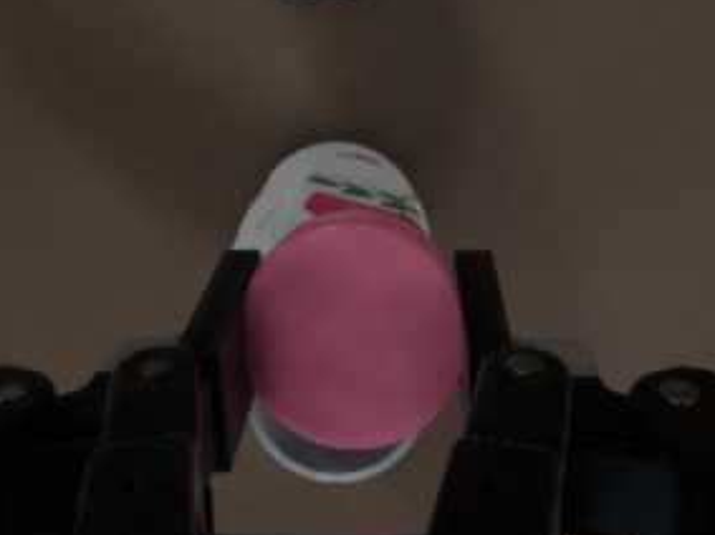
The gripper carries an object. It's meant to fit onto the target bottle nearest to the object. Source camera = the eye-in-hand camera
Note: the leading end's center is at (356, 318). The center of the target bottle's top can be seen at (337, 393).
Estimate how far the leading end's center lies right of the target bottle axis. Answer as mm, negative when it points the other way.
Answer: 4.0

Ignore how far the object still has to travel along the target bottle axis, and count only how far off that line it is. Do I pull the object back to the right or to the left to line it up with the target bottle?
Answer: left

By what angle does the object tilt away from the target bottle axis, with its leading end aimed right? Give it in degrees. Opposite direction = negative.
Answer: 5

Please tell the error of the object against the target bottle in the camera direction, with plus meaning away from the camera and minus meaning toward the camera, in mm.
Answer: -14.6 mm

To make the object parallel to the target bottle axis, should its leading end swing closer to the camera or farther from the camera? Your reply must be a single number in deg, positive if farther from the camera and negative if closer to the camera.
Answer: -2

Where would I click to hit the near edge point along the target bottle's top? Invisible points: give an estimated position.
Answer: (334, 300)

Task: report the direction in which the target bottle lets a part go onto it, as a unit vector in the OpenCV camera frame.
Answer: [-0.02, -0.03, 1.00]

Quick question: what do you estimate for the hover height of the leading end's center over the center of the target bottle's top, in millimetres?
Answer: 2.4 mm

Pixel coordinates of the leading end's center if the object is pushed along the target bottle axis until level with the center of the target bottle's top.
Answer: (356, 314)
